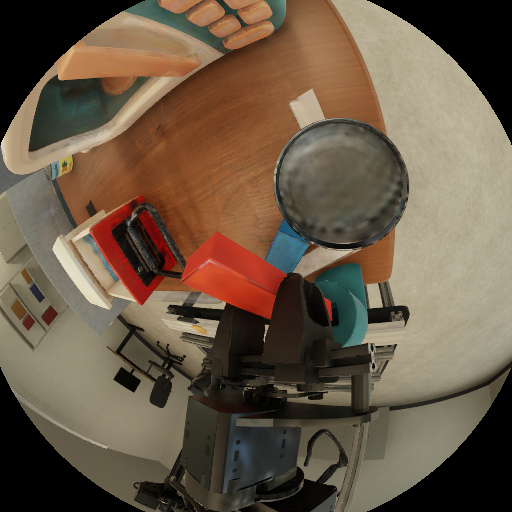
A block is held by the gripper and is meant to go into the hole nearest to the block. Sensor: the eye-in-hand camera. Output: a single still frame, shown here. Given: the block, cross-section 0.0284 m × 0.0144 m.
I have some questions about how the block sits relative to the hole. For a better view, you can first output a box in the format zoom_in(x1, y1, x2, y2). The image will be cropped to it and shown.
zoom_in(150, 170, 390, 410)
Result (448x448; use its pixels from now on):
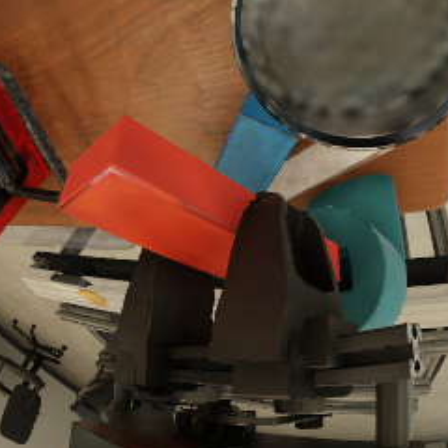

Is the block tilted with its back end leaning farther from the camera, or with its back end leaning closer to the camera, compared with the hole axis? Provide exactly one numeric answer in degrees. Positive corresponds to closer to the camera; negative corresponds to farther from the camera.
-6

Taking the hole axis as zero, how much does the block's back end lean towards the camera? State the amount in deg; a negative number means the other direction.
-6

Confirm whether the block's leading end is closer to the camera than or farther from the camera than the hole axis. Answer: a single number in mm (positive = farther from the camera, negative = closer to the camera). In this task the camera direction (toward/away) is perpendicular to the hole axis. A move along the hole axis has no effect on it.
-0.1

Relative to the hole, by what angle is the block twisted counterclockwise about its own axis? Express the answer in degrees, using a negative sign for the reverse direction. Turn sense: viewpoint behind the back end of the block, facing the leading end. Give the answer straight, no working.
+1

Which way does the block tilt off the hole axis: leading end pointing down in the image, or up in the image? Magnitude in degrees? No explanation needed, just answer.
1° down

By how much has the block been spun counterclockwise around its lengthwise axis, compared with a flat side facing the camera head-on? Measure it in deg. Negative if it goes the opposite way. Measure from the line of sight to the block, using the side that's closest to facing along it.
+33

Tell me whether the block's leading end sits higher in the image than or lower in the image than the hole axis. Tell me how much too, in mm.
0.3 mm higher

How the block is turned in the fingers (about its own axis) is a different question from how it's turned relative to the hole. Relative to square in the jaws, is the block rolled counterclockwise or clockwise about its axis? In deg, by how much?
0°
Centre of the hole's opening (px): [313, 276]
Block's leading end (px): [306, 272]
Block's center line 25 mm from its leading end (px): [264, 253]
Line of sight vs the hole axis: 29°
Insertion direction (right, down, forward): [0.69, 0.42, 0.59]
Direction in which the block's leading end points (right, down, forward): [0.74, 0.45, 0.50]
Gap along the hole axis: 6.8 mm
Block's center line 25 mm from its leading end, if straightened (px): [269, 257]
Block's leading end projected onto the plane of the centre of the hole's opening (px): [314, 275]
